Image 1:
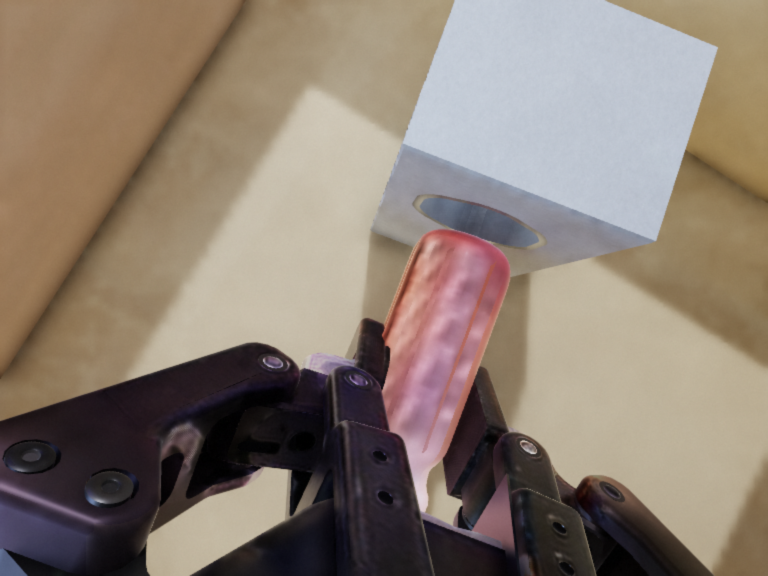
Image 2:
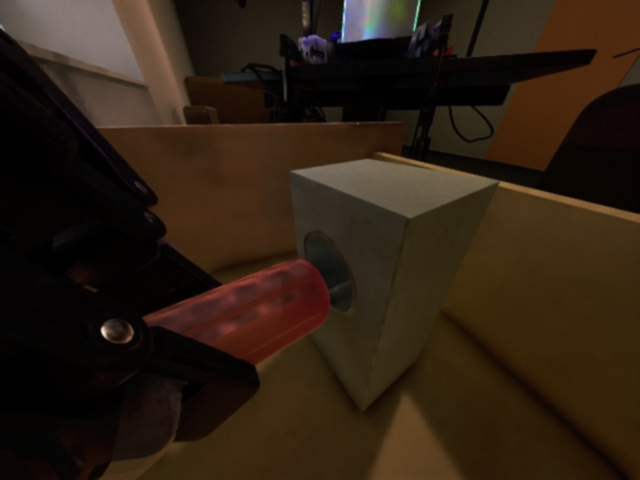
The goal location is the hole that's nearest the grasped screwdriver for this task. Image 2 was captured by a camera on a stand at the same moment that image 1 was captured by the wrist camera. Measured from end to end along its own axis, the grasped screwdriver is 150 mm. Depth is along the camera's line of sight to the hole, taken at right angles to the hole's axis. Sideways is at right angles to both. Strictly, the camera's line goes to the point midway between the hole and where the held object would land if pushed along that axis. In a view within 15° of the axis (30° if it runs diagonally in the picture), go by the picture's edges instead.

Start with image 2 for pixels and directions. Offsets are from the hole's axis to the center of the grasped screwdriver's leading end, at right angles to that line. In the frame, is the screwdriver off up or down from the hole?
down

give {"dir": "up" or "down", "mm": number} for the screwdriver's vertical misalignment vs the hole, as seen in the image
{"dir": "down", "mm": 2.8}

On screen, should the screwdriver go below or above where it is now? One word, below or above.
above

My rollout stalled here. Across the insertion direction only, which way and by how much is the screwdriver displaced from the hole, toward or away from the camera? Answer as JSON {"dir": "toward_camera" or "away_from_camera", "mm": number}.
{"dir": "away_from_camera", "mm": 2.8}

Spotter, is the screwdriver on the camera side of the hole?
No
